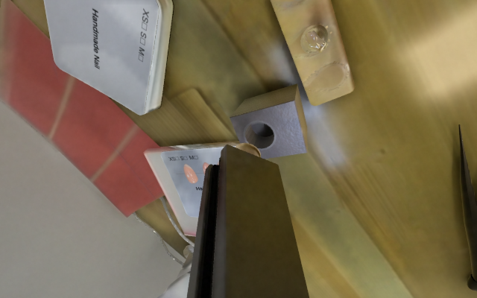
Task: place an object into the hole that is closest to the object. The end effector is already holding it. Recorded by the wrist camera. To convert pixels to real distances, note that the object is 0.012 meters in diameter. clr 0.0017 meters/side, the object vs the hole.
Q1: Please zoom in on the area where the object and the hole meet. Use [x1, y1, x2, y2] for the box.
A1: [210, 100, 310, 200]
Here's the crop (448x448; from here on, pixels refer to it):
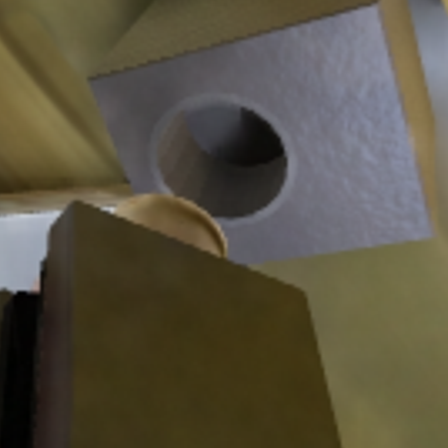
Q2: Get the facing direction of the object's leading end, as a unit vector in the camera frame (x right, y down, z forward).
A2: [0.28, -0.59, 0.76]
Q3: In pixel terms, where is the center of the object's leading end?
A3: (165, 244)
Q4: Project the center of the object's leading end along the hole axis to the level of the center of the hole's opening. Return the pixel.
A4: (213, 143)
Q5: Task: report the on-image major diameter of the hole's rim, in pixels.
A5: 132
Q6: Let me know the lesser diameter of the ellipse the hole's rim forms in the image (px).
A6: 115
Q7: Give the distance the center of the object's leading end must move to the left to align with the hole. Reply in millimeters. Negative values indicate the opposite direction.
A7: -1.7
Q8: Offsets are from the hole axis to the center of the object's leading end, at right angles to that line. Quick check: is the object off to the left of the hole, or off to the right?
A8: It's off to the left.
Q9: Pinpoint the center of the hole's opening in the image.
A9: (220, 162)
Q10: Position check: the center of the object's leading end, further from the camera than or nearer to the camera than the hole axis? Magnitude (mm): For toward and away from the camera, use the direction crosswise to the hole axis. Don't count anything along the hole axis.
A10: 1.9 mm nearer
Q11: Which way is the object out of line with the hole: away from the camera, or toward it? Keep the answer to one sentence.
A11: It is out of line toward the camera.
